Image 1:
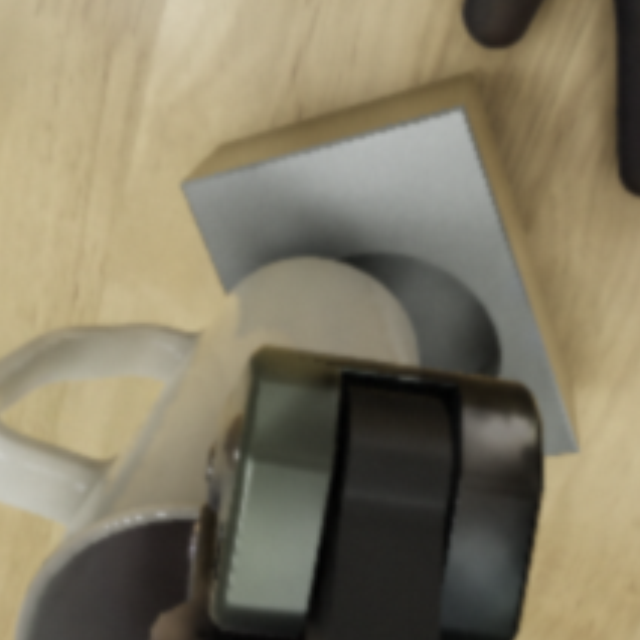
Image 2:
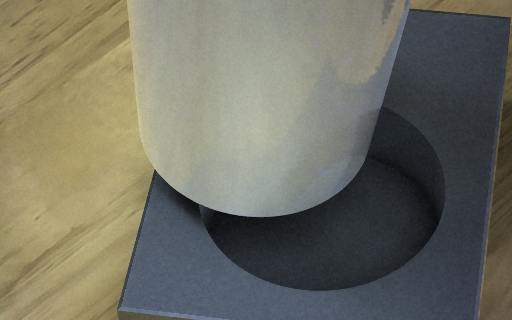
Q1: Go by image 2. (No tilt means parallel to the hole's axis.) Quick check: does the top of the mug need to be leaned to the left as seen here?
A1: Yes.

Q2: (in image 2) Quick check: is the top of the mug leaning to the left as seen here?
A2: No.

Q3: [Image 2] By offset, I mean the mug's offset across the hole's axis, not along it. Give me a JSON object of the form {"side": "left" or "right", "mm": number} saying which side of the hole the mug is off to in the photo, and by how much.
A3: {"side": "left", "mm": 18.5}

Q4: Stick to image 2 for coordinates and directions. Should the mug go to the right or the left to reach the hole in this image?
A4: The right

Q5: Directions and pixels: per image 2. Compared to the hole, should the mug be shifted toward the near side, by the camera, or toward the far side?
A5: Toward the near side, 15.5 mm.

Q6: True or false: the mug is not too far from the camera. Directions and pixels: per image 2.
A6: False
